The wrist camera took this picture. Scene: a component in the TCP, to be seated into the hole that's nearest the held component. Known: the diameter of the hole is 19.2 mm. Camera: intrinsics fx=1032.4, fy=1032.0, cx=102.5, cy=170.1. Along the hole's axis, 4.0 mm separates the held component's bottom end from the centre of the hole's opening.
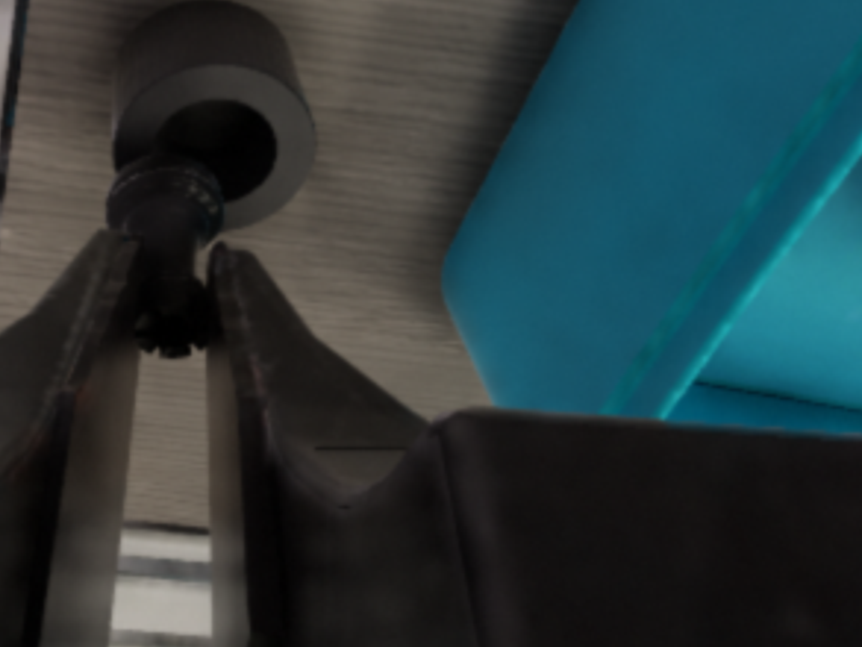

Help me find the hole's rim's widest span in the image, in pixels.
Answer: 127 px
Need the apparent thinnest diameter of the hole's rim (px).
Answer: 104 px
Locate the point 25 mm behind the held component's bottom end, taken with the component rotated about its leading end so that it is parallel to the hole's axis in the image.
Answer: (171, 305)
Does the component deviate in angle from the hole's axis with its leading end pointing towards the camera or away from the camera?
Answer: Towards
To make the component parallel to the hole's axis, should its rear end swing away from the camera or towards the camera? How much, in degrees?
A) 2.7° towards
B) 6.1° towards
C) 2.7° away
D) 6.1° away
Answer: B
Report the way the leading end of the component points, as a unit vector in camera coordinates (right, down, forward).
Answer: [-0.01, -0.64, 0.76]
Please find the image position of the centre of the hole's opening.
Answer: (214, 153)
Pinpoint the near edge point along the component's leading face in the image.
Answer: (156, 152)
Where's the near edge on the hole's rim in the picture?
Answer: (208, 99)
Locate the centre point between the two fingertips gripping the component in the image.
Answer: (178, 231)
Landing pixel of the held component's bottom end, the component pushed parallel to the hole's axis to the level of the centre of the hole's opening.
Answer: (161, 181)
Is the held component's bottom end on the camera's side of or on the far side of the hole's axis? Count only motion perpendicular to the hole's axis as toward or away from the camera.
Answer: Far side
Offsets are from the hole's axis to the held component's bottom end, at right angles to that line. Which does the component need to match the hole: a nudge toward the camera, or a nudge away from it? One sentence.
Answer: It needs a nudge toward the camera.
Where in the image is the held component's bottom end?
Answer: (163, 195)
